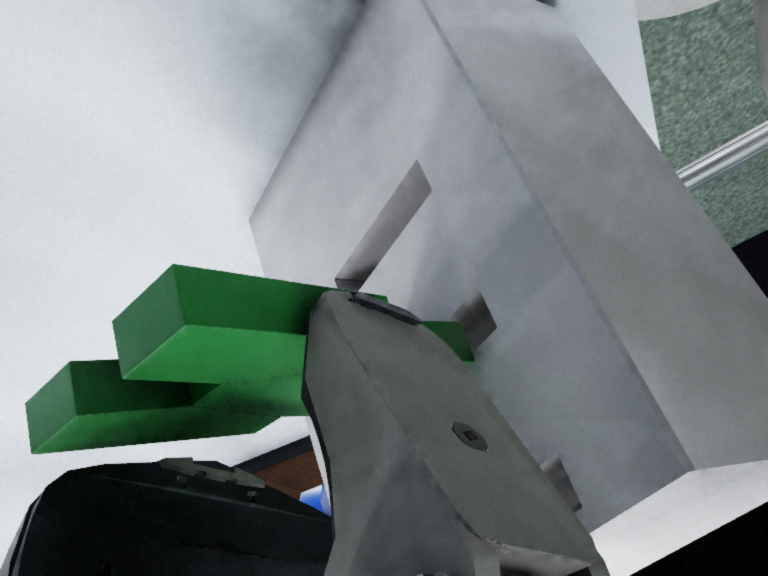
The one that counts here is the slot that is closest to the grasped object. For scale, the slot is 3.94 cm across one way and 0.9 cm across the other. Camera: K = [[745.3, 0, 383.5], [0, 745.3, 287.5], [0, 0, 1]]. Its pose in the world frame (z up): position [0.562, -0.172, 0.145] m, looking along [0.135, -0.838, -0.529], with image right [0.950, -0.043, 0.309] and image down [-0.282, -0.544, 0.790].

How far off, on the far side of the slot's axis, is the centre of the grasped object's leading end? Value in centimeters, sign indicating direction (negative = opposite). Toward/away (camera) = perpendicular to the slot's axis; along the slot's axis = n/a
-0.04

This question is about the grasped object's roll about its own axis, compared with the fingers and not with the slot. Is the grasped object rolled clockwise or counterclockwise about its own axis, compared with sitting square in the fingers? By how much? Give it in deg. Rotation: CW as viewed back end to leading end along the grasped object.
9 degrees clockwise

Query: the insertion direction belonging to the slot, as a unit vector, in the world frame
[0.85, -0.53, 0.00]

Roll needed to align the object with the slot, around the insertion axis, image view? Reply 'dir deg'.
ccw 9

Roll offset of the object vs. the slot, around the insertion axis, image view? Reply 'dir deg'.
cw 9

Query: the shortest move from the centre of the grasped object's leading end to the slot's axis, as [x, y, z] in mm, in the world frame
[-0.1, -0.1, -0.6]

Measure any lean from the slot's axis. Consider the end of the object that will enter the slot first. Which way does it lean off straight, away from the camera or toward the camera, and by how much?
Away from the camera, 13°

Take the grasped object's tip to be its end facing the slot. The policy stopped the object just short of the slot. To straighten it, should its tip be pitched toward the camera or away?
Its tip should be pitched toward the camera.

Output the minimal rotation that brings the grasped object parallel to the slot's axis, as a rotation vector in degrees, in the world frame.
[-3, -6, 11]

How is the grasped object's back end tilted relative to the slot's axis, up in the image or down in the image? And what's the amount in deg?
1 degree up

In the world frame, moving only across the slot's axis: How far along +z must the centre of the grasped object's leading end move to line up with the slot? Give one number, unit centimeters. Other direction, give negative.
-0.06

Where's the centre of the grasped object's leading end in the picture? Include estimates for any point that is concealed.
x=418, y=369

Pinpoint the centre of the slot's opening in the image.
x=430, y=367

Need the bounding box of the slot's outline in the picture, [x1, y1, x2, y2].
[376, 286, 497, 437]

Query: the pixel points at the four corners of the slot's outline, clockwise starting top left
x=478, y=286, x=497, y=327, x=389, y=437, x=376, y=399

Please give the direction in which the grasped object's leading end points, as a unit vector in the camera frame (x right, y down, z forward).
[0.68, 0.08, 0.73]

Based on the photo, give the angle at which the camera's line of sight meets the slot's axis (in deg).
52

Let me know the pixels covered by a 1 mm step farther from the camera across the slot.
3.2

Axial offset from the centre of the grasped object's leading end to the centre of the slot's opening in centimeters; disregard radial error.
0.33 cm

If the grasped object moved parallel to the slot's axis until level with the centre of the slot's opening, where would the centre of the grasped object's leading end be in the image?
x=432, y=369

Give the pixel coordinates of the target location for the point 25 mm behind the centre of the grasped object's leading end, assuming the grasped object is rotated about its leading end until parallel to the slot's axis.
x=300, y=371
